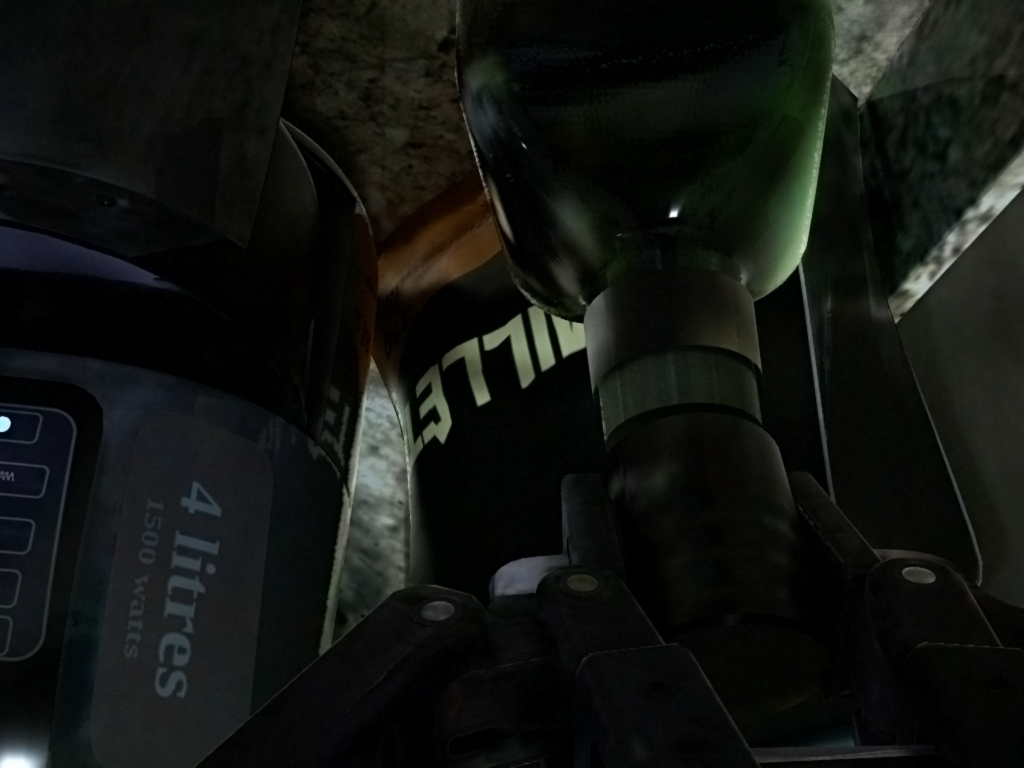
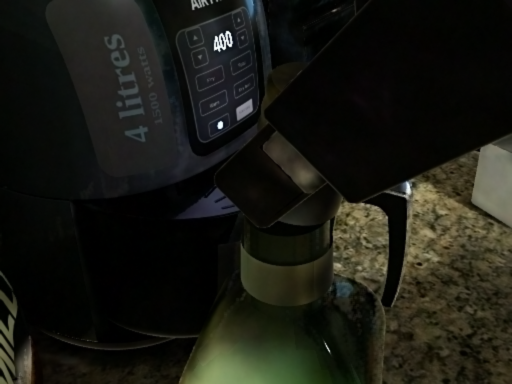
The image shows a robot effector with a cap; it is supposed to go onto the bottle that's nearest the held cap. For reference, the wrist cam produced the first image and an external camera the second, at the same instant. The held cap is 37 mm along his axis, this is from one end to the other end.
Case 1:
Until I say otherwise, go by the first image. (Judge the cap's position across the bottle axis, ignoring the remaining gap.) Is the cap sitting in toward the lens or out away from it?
in

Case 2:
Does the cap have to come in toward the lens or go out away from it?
out

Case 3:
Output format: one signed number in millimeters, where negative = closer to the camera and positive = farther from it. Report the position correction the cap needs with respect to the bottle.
1.9

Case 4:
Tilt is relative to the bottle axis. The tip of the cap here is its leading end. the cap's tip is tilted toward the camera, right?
no

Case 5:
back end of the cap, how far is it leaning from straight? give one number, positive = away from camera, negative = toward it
-14°

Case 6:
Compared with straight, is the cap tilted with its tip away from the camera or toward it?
It's tilted with its tip away from the camera.

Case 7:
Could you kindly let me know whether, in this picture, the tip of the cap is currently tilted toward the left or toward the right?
The tip is tilted toward the left.

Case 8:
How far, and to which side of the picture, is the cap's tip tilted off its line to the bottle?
3° to the left
